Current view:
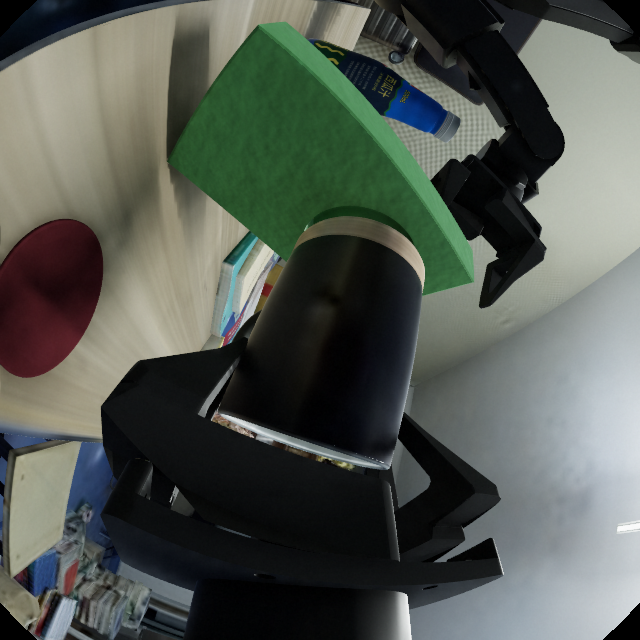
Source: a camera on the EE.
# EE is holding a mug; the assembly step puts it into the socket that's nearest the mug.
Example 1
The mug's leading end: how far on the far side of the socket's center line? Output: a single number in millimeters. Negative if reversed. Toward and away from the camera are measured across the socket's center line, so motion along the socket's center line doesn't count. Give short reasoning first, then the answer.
Leading end at (358, 265), socket at (357, 253)
Gap along the axis ≈ 27.3 mm
Pushed straight in, it lands at (367, 235)
Its miss has a component of 20.3 px closer to the camera
Scale that way ≈ 1.07 px/mm
Offset = 20.3 / 1.07 = 19.0 mm
Answer: -19.0

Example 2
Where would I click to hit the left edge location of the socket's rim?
(302, 237)

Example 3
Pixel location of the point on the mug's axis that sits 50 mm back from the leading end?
(336, 339)

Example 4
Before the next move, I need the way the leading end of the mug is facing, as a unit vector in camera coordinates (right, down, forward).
[0.30, -0.83, 0.47]

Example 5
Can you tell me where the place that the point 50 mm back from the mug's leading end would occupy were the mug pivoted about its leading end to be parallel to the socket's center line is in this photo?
(336, 337)

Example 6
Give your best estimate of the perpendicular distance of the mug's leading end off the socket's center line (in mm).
19.2 mm
